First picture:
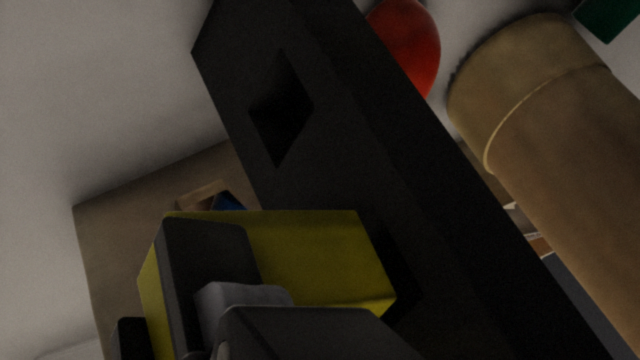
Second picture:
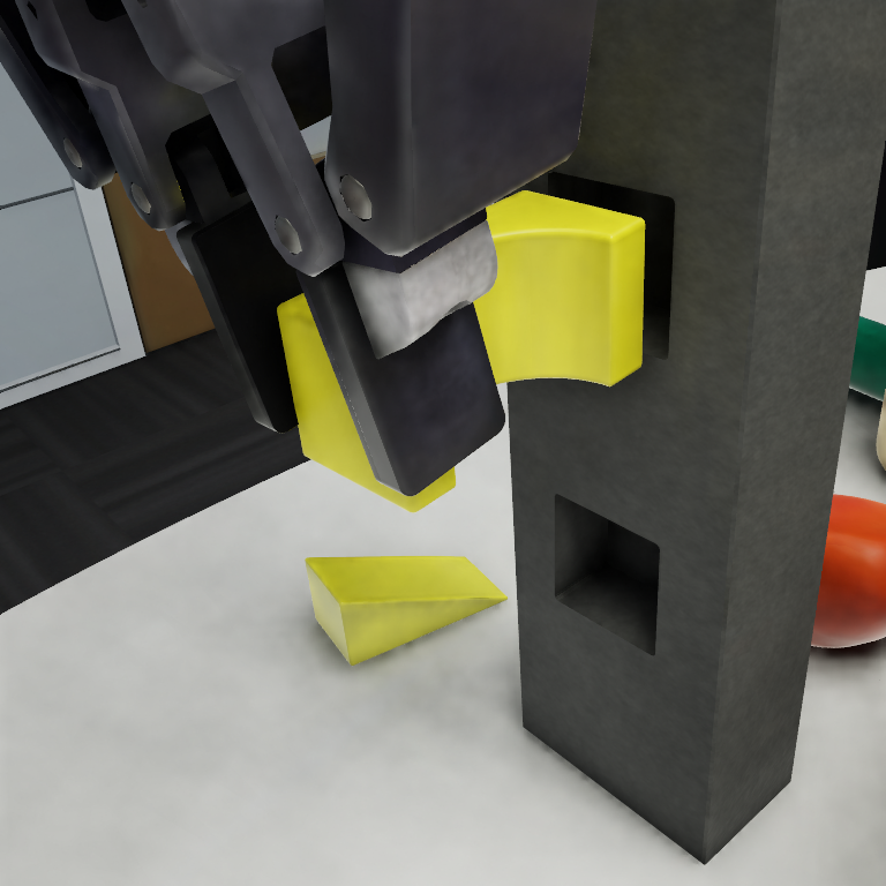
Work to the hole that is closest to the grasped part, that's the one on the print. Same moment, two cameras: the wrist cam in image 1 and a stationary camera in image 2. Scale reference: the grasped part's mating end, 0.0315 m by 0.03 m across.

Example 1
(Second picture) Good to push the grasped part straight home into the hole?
Not yet. Tilt the grasped part's back end 4° up in the image, pivoting on its leading end. Then guide it straight in.

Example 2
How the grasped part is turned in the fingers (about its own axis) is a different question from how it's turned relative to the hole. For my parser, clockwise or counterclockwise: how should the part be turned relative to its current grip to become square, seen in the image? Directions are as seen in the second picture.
counterclockwise

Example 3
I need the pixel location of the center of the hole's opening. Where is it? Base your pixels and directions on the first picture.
(370, 278)

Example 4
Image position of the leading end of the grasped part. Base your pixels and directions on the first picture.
(353, 279)

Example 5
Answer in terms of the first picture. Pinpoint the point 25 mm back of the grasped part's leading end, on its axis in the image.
(282, 286)

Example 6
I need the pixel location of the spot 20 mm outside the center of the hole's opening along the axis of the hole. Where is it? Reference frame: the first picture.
(319, 284)

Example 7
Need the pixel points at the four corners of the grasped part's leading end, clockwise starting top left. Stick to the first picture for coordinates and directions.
(356, 208), (401, 298), (350, 349), (314, 263)

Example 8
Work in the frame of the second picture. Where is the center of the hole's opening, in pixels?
(605, 265)

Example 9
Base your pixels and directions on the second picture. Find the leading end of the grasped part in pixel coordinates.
(583, 278)

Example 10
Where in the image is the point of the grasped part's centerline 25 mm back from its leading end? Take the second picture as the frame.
(494, 327)

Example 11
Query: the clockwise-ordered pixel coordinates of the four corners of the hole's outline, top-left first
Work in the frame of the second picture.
(545, 167), (675, 198), (667, 366), (548, 321)

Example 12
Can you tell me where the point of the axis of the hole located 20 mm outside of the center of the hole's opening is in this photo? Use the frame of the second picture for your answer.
(533, 297)

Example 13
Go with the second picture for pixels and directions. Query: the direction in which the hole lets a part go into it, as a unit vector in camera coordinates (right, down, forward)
[0.75, -0.39, 0.53]

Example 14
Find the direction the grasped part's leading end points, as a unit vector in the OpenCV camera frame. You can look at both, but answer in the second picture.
[0.71, -0.44, 0.55]

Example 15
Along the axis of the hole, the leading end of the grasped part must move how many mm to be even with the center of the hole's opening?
6.6 mm

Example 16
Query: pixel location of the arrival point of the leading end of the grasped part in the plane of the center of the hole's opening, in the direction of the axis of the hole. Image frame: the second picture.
(606, 268)

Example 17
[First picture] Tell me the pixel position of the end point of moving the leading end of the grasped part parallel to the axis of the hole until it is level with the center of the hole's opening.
(369, 277)
